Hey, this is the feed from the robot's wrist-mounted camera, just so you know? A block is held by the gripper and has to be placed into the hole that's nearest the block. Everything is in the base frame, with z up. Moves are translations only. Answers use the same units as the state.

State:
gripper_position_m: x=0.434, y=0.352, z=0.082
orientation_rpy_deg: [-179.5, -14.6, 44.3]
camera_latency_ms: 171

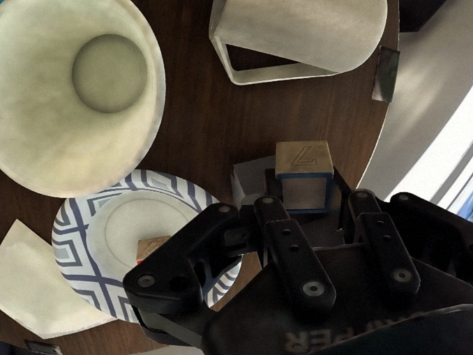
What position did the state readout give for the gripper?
x=0.434, y=0.352, z=0.082
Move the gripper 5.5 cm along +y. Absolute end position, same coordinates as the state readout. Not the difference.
x=0.434, y=0.407, z=0.082
